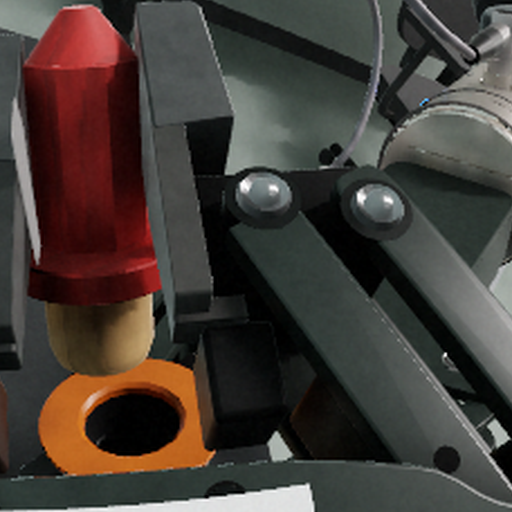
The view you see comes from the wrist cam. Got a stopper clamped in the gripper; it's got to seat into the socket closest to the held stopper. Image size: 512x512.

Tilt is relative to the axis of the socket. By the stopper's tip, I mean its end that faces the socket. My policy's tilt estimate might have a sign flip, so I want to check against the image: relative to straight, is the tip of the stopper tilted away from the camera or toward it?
The tip is tilted toward the camera.

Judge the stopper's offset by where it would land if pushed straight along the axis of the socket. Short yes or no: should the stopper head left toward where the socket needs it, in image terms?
No

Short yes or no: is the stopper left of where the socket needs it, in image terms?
Yes
